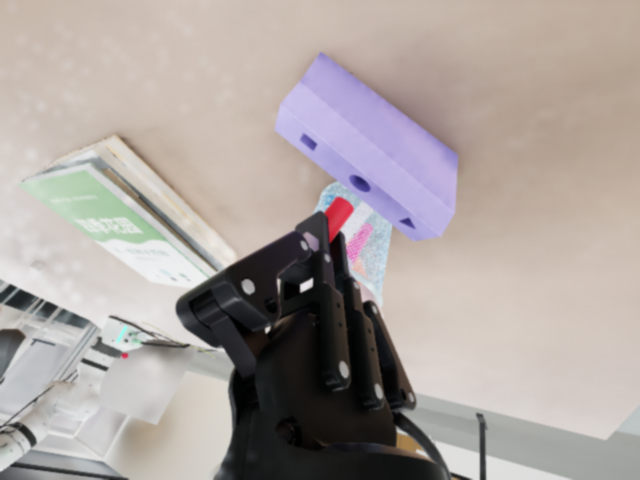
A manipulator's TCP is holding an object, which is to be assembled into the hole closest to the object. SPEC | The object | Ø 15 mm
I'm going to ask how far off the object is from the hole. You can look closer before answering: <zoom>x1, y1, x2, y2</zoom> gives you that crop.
<zoom>300, 150, 400, 250</zoom>
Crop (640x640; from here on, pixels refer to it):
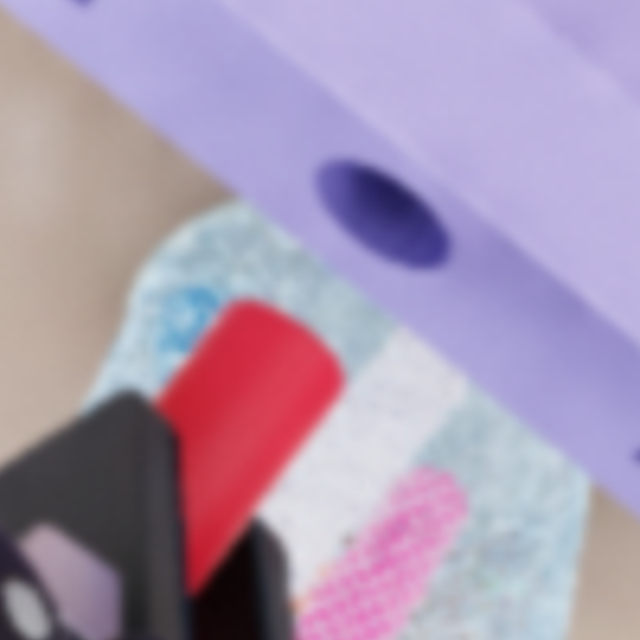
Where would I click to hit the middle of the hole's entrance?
[382, 216]
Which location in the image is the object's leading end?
[291, 340]
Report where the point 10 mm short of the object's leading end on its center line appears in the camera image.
[234, 415]
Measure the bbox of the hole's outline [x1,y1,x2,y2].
[314, 160, 451, 269]
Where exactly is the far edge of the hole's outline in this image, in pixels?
[361, 245]
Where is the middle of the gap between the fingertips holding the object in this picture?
[128, 515]
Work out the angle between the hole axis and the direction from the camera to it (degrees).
63
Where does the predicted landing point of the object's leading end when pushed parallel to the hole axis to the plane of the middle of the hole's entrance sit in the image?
[375, 220]
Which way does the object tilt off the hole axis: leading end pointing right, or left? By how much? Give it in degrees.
2° right
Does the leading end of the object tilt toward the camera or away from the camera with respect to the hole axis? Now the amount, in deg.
3° toward
